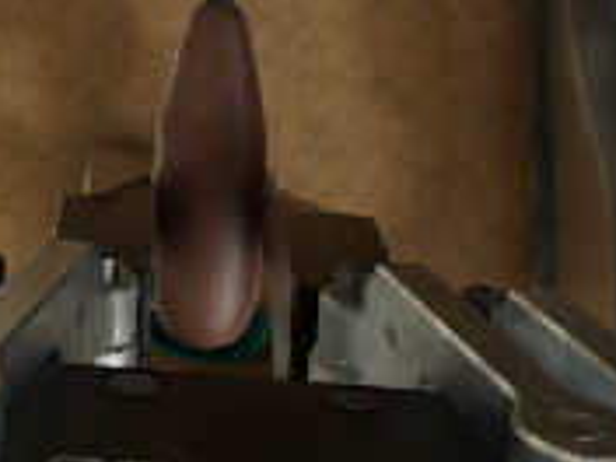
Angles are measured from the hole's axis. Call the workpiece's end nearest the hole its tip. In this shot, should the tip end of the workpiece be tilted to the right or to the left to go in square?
It should be tilted to the left.

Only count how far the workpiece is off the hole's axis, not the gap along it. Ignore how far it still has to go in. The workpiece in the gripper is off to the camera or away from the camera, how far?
To the camera, 6.1 mm.

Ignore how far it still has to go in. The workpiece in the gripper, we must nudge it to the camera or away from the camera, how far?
Away from the camera, 6.1 mm.

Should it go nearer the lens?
No
